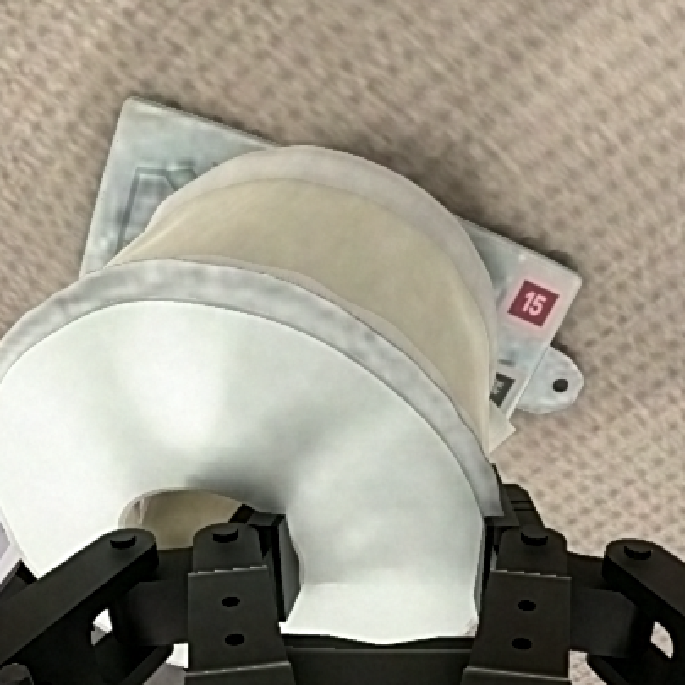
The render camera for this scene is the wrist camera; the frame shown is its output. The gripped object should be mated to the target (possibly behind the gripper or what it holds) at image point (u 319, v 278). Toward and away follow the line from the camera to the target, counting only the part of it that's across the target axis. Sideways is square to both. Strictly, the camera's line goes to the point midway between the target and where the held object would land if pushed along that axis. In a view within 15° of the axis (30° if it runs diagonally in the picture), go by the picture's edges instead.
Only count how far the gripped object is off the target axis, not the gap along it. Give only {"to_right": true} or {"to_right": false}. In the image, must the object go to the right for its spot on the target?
{"to_right": true}

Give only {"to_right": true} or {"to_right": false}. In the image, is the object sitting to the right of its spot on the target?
{"to_right": false}

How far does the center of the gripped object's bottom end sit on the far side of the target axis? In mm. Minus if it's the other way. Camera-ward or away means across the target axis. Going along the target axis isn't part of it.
+15.7

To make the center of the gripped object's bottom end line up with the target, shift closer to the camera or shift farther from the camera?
Closer

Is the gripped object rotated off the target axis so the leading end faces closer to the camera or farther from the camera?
Closer

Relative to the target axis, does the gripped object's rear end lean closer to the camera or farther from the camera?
Farther

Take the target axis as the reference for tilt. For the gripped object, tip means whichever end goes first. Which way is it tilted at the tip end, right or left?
right

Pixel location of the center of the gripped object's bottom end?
x=296, y=333

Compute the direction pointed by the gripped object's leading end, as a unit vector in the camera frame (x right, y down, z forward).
[0.11, -0.61, 0.79]

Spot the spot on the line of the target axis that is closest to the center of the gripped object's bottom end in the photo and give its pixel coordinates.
x=314, y=293

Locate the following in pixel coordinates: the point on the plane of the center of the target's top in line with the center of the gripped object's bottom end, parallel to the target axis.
x=302, y=315
